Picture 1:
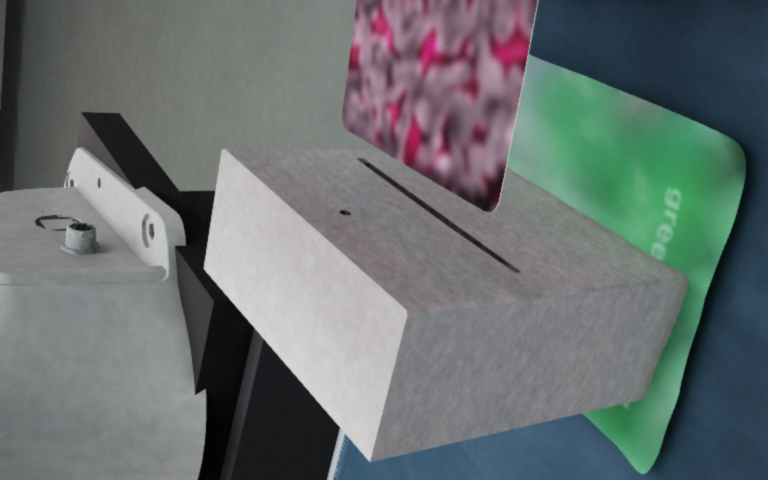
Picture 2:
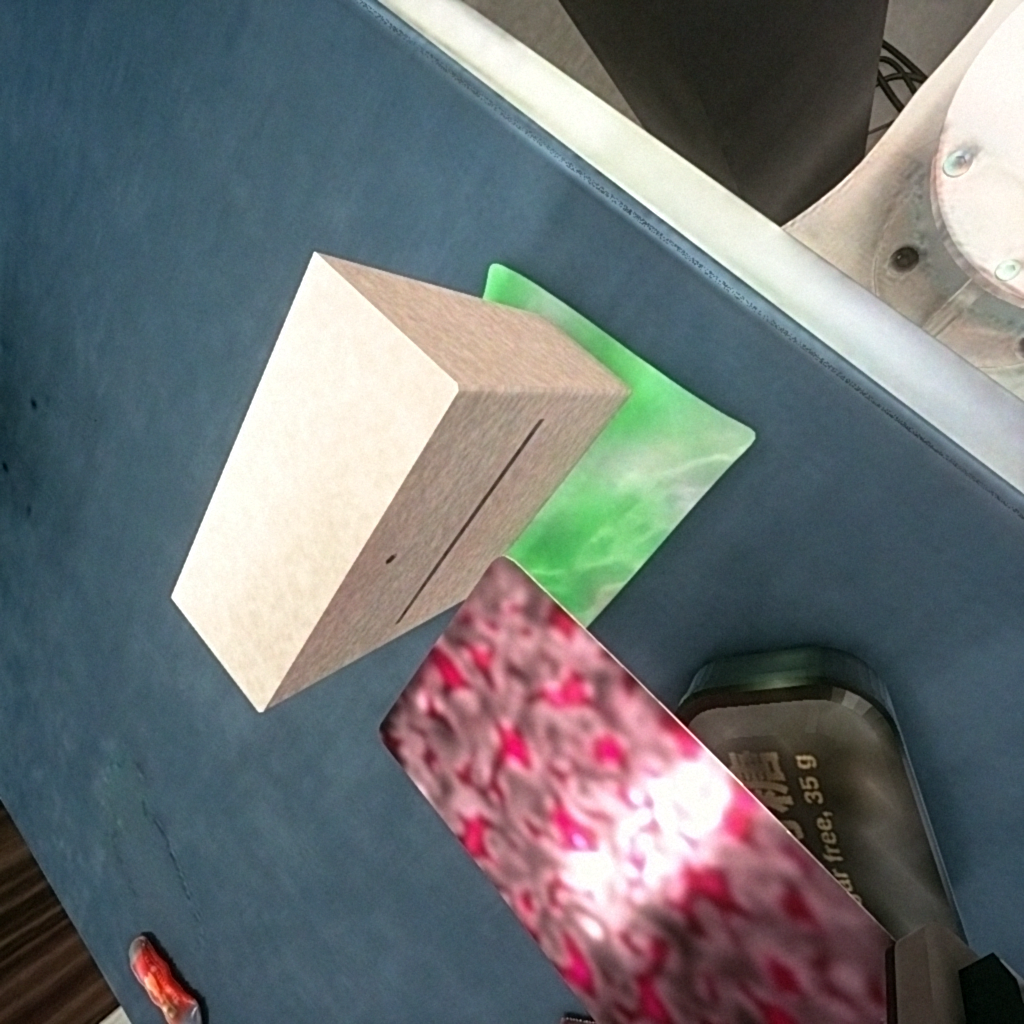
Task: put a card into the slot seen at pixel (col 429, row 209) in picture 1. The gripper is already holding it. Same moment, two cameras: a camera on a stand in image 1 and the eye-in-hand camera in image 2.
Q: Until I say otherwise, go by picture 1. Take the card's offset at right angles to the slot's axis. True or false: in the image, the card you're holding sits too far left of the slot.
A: True
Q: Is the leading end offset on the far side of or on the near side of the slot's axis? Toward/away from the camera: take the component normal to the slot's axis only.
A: Near side
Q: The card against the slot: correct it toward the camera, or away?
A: away
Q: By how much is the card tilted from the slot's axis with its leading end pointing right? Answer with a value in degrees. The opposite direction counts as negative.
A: 5
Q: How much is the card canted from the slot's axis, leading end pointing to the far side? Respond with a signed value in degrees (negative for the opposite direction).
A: 1
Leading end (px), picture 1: (409, 166)
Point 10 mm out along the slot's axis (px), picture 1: (439, 169)
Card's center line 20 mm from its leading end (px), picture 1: (422, 72)
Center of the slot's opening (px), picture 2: (460, 533)
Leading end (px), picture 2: (431, 650)
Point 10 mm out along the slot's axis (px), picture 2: (491, 564)
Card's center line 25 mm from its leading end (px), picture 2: (516, 750)
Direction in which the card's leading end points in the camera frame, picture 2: [-0.68, -0.65, 0.34]
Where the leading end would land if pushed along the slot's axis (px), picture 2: (380, 593)
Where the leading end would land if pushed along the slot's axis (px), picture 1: (393, 235)
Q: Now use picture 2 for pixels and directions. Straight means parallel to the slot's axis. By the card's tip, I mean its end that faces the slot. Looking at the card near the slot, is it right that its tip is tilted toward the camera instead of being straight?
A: No
